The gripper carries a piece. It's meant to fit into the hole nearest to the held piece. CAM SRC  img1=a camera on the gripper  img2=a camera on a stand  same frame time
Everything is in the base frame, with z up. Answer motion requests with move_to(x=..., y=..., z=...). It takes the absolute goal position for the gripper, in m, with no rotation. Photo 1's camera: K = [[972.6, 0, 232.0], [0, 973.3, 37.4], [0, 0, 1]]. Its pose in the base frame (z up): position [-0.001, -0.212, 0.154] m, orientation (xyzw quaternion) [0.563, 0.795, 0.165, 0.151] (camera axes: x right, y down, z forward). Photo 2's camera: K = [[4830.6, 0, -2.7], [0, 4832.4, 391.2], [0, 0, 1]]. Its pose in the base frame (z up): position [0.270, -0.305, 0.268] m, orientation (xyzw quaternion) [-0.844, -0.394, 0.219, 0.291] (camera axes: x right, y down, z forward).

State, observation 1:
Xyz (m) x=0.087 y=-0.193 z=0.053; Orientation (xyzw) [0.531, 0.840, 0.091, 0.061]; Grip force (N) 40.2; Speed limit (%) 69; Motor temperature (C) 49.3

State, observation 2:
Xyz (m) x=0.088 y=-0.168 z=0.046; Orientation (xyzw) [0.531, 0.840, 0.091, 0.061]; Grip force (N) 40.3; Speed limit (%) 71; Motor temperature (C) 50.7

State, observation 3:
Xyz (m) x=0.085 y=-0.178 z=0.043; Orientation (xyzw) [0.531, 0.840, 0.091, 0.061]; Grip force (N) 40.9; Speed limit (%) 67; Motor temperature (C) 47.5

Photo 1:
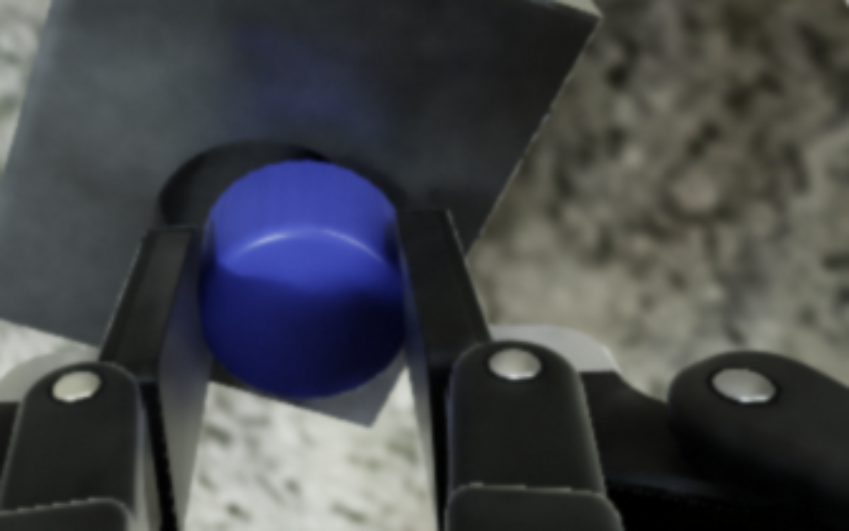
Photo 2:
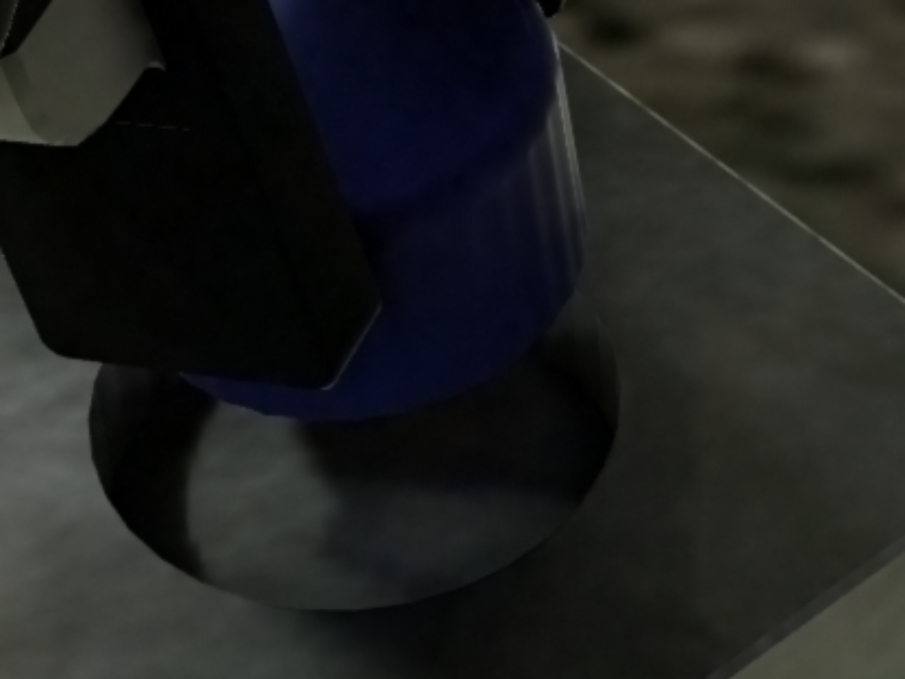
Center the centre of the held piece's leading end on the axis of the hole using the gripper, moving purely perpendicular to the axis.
move_to(x=0.090, y=-0.183, z=0.043)
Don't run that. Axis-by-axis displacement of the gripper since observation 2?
x=-0.003 y=-0.010 z=-0.003
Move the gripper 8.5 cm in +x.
move_to(x=0.170, y=-0.178, z=0.043)
